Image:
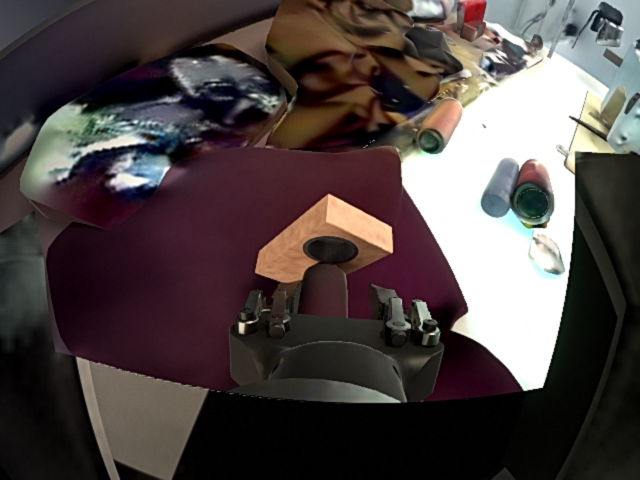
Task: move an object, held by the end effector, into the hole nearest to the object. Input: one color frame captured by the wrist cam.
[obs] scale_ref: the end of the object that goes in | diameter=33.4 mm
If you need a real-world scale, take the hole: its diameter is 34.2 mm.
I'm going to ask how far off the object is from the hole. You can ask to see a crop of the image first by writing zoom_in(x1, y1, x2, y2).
zoom_in(260, 190, 400, 330)
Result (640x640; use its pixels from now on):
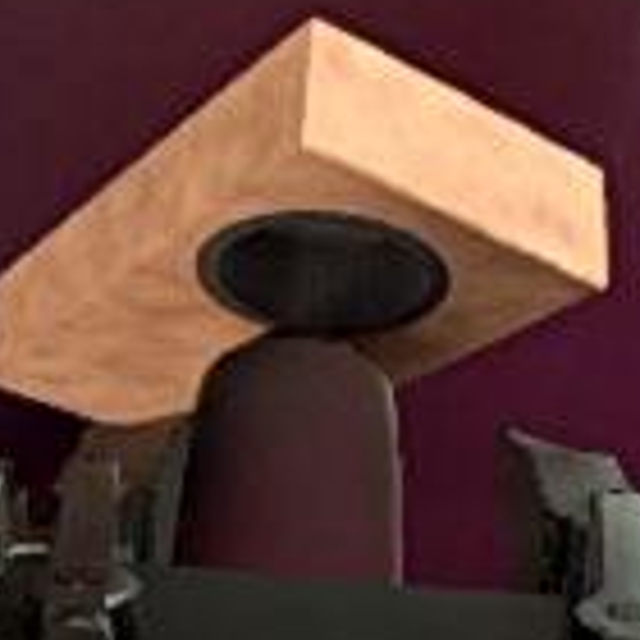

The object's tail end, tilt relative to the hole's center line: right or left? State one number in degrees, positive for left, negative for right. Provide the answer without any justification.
0

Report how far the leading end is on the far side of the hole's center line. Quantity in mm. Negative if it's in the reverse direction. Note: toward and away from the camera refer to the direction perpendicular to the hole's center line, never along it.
16

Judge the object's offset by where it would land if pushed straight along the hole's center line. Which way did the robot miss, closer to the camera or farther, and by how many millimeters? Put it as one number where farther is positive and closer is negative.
+16 mm

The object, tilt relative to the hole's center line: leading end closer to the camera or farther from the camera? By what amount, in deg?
13 deg farther

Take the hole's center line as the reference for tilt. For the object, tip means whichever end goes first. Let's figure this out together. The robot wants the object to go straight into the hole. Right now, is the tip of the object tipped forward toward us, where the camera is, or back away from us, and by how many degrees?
Back away from us, 13 degrees.

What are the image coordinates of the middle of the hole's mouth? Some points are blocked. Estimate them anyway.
(321,278)

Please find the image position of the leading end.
(300,356)

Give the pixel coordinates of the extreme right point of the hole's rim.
(427,286)

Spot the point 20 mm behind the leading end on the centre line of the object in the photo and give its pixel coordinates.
(292,453)

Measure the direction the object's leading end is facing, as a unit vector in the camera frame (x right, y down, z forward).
[0.08, -0.72, 0.69]

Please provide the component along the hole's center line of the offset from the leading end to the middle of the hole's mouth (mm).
7

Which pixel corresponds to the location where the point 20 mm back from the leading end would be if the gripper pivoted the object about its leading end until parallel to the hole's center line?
(290,466)

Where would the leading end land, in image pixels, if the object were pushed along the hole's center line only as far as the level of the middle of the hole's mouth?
(303,322)

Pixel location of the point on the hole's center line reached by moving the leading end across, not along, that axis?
(318,314)
